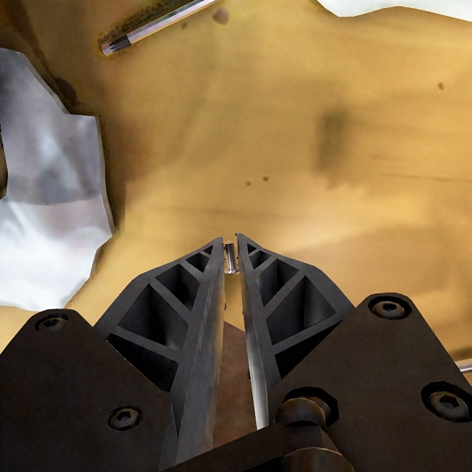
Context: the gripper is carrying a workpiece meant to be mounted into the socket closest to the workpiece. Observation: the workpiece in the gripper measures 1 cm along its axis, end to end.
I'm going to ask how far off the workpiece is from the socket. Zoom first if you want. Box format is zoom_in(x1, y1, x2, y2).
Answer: zoom_in(80, 190, 300, 410)
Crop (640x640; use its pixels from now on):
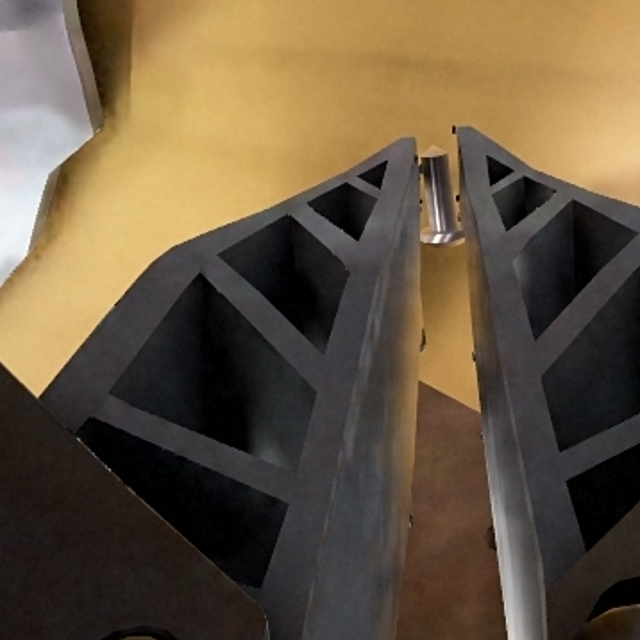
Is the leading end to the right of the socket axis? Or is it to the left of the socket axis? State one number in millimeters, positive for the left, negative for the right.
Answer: 2.8
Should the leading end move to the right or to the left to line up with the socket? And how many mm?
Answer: right, 2.8 mm
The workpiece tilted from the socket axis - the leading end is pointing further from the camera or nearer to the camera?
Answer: nearer
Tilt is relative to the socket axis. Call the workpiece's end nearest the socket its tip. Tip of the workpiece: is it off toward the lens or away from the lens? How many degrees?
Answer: Toward the lens, 6°
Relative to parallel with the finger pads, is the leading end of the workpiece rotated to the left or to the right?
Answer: right
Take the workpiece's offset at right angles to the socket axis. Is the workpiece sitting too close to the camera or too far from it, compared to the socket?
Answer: Too far
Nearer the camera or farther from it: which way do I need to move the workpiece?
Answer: Nearer the camera.
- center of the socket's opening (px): (514, 535)
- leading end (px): (447, 245)
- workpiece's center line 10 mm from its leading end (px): (433, 148)
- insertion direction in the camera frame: [0.13, 0.96, 0.25]
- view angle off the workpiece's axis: 76°
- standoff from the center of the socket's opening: 27.6 mm
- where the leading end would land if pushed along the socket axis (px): (480, 487)
